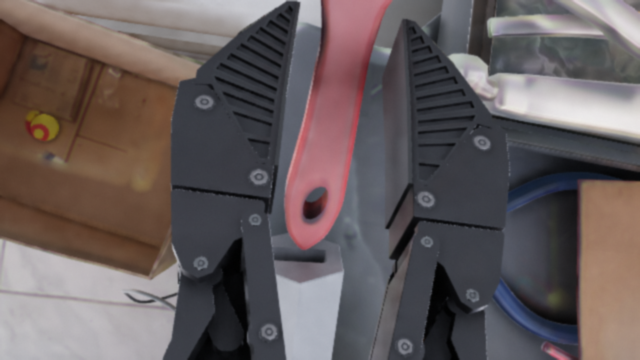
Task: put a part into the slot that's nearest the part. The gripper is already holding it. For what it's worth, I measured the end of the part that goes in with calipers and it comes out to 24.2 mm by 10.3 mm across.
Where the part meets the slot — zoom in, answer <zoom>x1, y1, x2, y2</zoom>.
<zoom>170, 50, 460, 340</zoom>
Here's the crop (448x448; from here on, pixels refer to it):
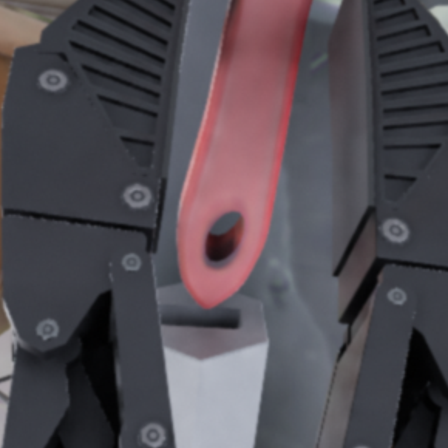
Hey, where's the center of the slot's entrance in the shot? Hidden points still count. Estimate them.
(198, 316)
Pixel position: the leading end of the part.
(206, 299)
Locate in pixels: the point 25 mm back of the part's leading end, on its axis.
(219, 237)
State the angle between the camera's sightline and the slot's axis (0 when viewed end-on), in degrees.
58°
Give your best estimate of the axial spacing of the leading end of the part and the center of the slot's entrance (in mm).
5.8 mm
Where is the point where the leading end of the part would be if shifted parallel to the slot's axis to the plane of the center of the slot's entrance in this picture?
(204, 316)
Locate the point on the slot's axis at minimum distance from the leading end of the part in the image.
(200, 299)
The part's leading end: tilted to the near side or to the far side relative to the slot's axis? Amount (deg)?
far side, 17°
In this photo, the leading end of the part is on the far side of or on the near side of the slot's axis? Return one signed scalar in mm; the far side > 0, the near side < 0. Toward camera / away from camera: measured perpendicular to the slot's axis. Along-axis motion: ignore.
0.4
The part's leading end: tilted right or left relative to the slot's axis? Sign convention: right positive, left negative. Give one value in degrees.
-4
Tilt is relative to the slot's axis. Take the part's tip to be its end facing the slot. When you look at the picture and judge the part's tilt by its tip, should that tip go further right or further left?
The tip should go further right.
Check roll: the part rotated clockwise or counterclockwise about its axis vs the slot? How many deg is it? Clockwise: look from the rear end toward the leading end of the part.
clockwise, 2°
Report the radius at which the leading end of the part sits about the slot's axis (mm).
1.7 mm
